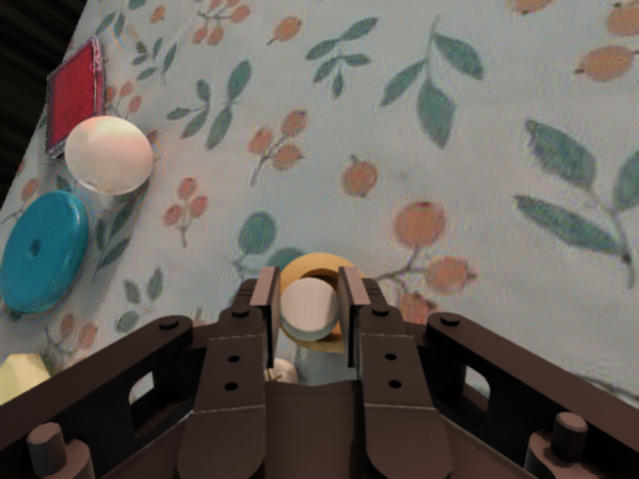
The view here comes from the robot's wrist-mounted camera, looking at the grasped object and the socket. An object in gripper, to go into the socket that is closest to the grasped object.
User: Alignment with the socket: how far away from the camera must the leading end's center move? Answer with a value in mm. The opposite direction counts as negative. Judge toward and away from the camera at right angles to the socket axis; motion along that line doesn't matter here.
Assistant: 12.5
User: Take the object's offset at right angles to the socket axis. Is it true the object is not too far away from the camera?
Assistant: Yes
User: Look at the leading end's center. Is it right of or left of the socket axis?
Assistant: Left
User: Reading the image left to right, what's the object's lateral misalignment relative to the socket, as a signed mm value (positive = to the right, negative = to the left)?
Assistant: -3.0 mm
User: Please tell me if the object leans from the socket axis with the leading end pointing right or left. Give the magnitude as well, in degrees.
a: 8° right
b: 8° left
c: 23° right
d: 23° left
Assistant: a
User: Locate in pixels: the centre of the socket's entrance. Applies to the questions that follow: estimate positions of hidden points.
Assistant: (324, 294)
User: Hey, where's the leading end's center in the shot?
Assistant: (309, 313)
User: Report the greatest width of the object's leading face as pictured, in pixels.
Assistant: 58
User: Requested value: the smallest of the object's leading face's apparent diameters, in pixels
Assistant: 54
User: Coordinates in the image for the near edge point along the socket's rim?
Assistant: (314, 320)
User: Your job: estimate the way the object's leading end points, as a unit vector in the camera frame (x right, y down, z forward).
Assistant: [-0.02, 0.54, 0.84]
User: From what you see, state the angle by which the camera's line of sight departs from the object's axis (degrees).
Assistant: 22
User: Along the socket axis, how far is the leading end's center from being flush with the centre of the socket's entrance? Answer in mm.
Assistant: 4.5 mm
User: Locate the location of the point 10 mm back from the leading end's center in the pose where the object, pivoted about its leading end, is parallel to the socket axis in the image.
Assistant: (312, 304)
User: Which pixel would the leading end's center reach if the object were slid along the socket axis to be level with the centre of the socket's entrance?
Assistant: (308, 317)
